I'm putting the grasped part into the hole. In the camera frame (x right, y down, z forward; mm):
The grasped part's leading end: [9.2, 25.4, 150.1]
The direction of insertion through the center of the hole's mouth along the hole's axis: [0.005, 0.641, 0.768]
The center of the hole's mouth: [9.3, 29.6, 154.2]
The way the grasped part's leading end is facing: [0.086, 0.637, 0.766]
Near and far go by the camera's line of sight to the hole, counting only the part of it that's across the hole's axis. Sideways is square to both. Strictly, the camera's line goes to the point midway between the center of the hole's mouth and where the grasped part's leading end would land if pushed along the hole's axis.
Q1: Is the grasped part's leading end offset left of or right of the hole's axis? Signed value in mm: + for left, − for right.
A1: 0.1
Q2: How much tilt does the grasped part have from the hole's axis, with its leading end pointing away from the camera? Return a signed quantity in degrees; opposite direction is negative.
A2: 1
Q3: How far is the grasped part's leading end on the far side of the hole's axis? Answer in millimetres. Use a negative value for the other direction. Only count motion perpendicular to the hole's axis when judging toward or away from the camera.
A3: 0.6
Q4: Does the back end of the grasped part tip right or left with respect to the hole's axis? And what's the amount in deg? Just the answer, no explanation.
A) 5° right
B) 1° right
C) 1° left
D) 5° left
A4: D
